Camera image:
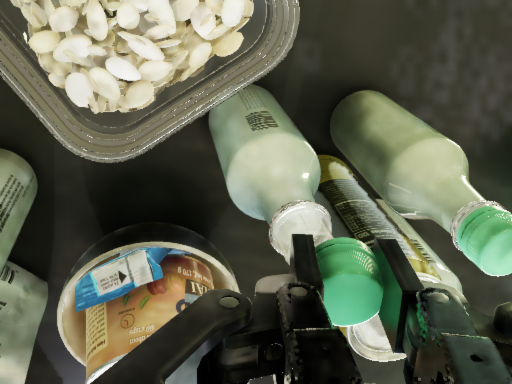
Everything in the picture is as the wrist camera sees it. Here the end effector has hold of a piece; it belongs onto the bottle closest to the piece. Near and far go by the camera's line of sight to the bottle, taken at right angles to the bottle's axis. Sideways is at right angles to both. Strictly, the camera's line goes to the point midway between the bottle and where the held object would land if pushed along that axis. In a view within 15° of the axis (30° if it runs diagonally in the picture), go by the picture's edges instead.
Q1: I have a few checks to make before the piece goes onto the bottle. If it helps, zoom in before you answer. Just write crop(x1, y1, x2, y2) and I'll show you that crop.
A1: crop(250, 200, 390, 340)
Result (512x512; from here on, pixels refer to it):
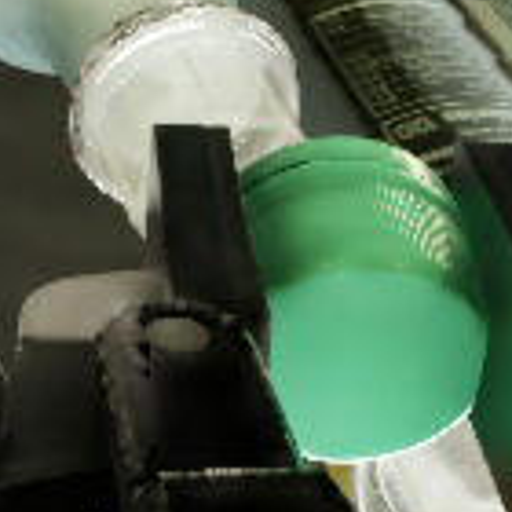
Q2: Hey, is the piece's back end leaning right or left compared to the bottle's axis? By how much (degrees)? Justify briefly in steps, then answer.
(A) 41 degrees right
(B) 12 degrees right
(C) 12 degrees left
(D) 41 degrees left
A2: Leading end at (330, 239)
10 mm back along its center line: (344, 306)
If it were straight, that would be at (366, 302)
The difference has a component of 22.1 px left
At about 10.73 px/mm, that's 22.1 / 10.73 = 2.1 mm
Its back end leans asin(2.1 / 10) = 12° that way, so its leading end points right
Answer: C
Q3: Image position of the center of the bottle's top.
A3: (228, 195)
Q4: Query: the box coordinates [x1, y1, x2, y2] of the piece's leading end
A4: [202, 135, 458, 335]
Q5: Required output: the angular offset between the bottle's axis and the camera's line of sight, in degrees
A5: 39 degrees
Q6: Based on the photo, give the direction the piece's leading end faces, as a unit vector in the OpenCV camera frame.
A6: [0.02, -0.50, 0.86]
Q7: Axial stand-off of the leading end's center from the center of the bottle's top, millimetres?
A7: 11.8 mm
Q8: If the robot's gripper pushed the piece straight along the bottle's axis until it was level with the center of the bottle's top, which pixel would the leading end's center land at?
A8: (292, 172)
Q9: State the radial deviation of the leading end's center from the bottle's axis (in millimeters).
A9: 7.1 mm
